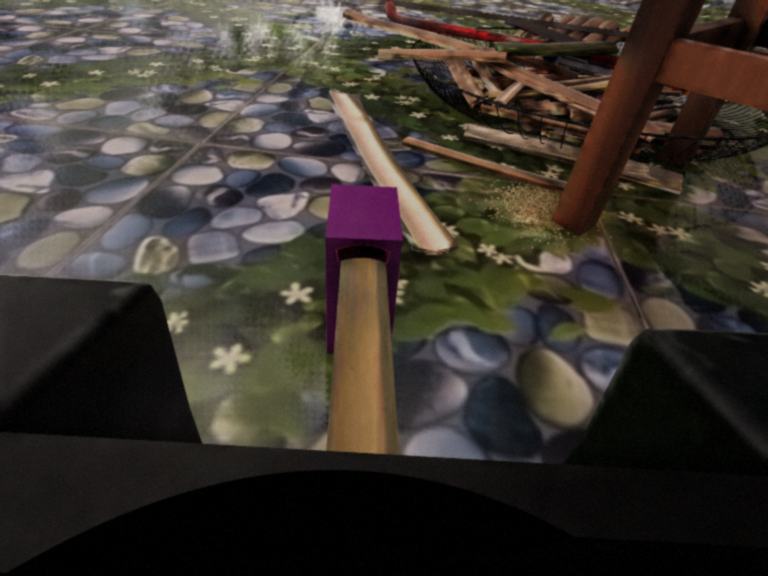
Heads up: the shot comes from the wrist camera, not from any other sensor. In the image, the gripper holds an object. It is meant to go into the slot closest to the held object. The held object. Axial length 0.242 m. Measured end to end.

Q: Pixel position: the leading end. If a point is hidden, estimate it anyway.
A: (363, 263)

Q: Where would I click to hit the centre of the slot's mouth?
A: (363, 253)

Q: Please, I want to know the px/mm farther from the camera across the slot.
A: 1.7

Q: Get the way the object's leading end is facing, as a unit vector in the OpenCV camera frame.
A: [-0.03, -0.56, 0.83]

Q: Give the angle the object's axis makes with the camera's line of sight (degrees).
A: 31

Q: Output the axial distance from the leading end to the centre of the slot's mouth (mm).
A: 5

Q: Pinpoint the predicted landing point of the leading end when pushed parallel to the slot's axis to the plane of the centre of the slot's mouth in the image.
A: (363, 258)

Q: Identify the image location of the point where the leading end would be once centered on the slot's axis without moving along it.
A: (363, 259)

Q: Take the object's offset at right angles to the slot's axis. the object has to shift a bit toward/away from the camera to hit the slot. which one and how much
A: toward, 3 mm

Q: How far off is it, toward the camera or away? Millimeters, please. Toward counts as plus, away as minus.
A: -3 mm

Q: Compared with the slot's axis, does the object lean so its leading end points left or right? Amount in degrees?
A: 0°

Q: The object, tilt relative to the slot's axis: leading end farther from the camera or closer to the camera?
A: Farther

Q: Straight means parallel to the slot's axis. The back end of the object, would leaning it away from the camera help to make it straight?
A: Yes

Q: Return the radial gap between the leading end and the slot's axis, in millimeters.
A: 3
